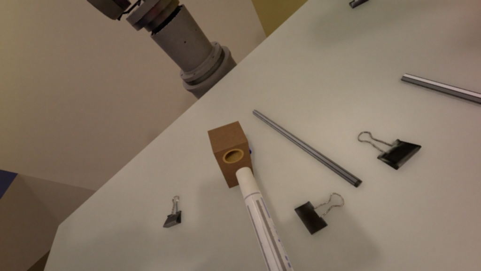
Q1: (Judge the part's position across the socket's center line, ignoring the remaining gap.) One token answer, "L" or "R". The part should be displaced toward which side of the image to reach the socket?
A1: L

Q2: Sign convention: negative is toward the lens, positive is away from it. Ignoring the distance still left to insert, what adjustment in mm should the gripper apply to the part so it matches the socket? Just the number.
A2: 3.7
